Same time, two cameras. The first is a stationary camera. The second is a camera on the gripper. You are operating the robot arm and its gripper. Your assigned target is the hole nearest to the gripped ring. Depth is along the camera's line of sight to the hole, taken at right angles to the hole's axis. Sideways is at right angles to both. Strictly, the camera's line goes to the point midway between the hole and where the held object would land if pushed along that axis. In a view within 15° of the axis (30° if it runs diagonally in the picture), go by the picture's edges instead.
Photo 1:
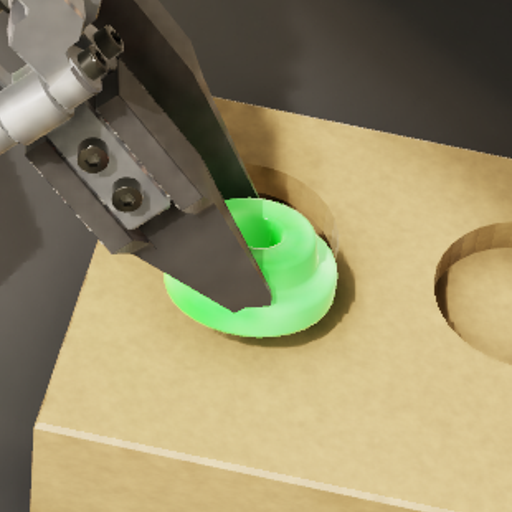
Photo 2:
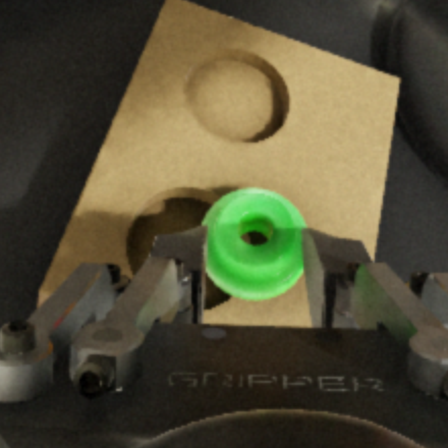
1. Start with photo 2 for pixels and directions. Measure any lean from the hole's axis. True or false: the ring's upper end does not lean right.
true

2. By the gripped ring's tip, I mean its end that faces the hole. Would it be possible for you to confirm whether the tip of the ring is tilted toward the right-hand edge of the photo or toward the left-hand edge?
It is tilted toward the right-hand edge.

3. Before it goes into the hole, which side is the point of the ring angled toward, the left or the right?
It's angled toward the right.

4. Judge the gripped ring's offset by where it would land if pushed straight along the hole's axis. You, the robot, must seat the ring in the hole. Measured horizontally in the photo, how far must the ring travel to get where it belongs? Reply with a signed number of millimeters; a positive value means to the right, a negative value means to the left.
-16.5 mm

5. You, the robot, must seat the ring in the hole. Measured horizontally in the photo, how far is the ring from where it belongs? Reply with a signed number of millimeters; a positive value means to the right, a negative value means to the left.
+16.5 mm

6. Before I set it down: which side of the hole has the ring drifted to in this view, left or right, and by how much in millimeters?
Right, 16.5 millimeters
